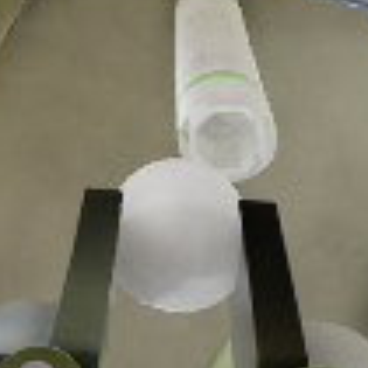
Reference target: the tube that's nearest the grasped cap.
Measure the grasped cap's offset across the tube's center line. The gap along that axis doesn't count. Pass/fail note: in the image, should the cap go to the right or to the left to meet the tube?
To the right

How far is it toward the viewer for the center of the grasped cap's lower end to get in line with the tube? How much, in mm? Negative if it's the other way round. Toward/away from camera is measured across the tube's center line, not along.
-3.5

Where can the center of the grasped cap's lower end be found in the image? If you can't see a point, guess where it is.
(177, 212)

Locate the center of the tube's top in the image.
(227, 140)

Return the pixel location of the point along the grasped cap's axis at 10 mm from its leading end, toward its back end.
(178, 245)

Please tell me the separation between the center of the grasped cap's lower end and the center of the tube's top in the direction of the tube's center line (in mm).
32.2 mm

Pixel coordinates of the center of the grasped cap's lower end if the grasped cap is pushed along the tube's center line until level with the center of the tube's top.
(177, 131)
